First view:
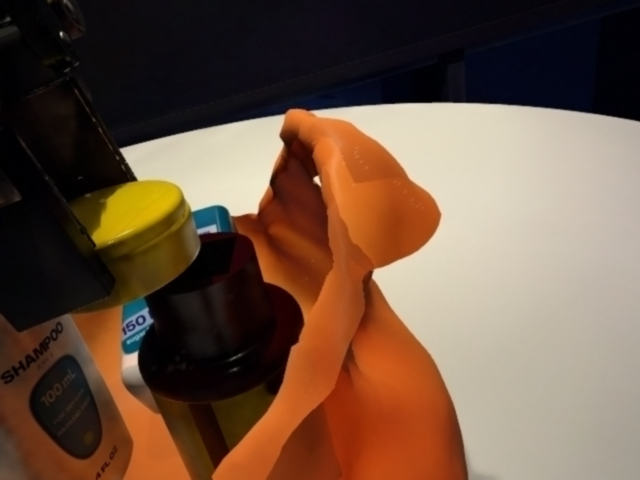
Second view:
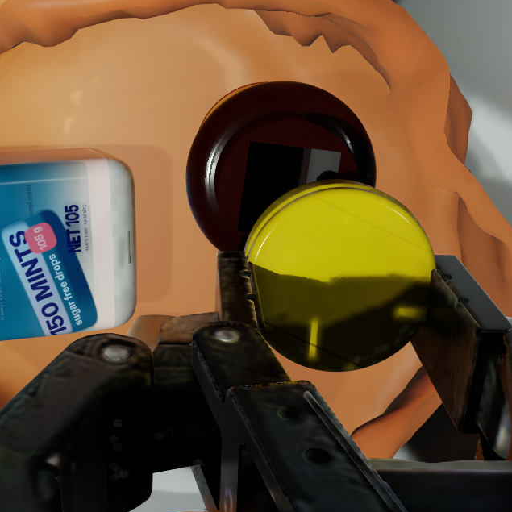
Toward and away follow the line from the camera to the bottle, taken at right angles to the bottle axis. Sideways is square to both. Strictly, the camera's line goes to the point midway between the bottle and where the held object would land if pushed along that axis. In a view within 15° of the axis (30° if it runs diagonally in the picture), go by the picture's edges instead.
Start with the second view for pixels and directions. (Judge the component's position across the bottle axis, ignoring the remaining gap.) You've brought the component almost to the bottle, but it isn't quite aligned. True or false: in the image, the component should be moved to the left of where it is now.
True
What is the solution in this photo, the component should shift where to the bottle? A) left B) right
A
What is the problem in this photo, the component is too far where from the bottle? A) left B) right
B
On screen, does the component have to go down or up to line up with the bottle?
Up
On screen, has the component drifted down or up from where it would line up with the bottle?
Down
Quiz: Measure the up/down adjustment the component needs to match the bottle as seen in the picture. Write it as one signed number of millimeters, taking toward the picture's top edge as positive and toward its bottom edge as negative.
+15.8 mm
